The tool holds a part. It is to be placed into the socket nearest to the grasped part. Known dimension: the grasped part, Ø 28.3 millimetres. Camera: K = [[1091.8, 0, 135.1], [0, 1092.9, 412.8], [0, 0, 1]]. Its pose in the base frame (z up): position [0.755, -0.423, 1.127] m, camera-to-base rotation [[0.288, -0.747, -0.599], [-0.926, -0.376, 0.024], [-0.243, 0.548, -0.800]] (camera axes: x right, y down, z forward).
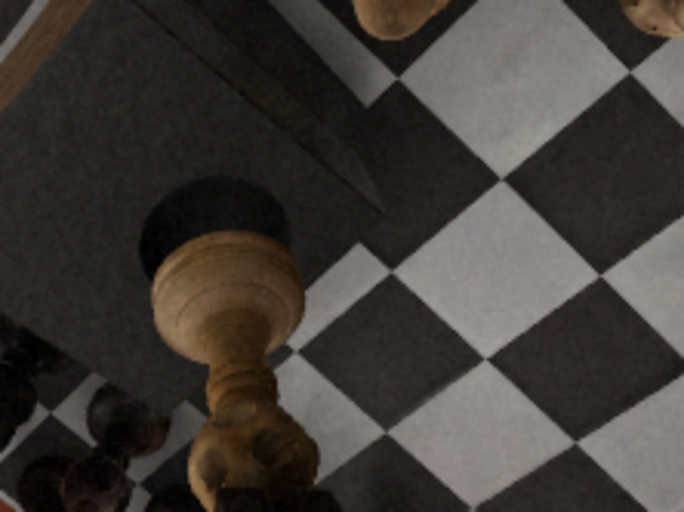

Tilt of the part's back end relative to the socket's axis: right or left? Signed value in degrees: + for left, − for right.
3

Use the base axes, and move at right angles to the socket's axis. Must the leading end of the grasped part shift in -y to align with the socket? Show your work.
Move right ≈ -0.4 mm, along [0.50, -0.82, -0.27]
Move away from the camera ≈ 13.4 mm, along [-0.87, -0.47, -0.15]
y: -0.4 × -0.82 + 13.4 × -0.47 = -6.0 mm
So: Yes

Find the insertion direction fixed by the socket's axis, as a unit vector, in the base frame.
[0.00, 0.31, -0.95]

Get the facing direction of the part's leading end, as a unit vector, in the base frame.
[0.15, 0.34, -0.93]

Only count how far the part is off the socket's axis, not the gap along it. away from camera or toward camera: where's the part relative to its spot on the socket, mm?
toward camera, 13.4 mm

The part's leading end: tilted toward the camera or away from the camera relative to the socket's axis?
Toward

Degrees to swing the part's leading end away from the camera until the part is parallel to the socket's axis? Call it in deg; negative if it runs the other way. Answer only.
9
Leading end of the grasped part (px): [226, 286]
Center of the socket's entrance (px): [215, 245]
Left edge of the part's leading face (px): [153, 300]
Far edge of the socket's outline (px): [228, 307]
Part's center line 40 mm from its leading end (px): [250, 449]
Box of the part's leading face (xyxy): [152, 227, 301, 338]
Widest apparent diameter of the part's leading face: 150 px
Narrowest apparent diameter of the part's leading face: 110 px
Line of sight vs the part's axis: 43°
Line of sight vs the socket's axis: 32°
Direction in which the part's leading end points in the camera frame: [-0.04, -0.75, 0.66]
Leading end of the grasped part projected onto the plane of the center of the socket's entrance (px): [206, 192]
